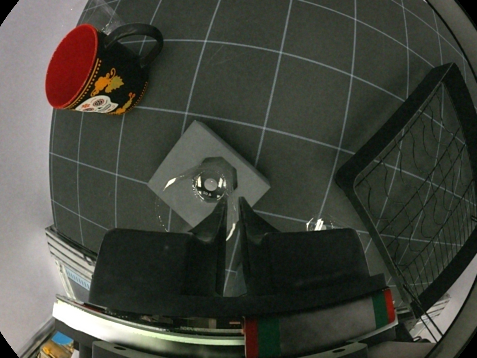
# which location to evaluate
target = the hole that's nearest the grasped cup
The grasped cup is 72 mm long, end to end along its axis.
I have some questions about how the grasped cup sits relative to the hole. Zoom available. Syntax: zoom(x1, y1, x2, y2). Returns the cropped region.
zoom(160, 120, 260, 220)
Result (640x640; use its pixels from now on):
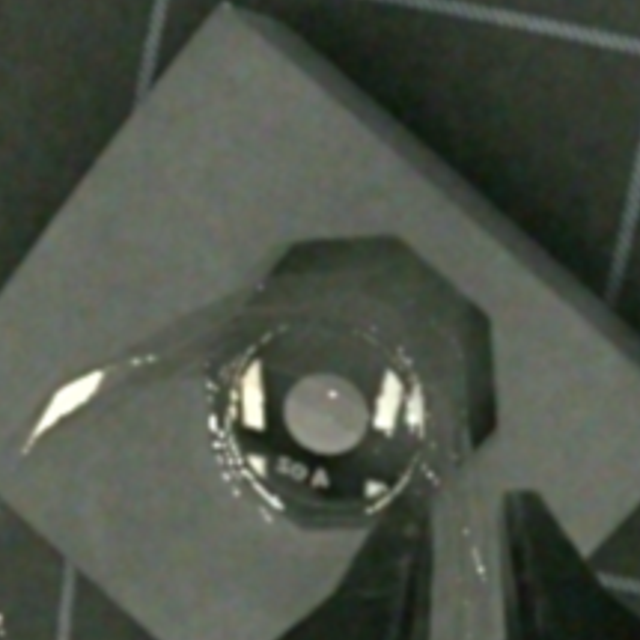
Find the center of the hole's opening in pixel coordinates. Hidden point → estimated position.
[346, 387]
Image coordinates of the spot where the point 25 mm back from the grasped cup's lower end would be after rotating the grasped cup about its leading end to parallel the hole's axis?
[298, 435]
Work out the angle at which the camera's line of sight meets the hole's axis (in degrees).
16
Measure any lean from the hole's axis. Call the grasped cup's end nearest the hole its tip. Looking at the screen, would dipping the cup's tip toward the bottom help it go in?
Yes
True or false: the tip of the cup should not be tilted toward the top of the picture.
True
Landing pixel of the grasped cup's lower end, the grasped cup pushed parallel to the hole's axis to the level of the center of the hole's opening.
[341, 393]
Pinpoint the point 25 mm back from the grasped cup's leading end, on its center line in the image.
[302, 458]
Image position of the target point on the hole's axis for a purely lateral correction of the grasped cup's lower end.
[339, 394]
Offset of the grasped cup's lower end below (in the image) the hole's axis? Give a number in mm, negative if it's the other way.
1.1
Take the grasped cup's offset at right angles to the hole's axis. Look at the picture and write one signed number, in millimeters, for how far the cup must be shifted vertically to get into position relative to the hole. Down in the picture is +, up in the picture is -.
-1.1 mm
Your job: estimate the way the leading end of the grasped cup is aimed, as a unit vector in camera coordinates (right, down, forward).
[0.07, -0.33, 0.94]
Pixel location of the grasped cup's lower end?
[334, 400]
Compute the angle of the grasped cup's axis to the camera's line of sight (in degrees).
23
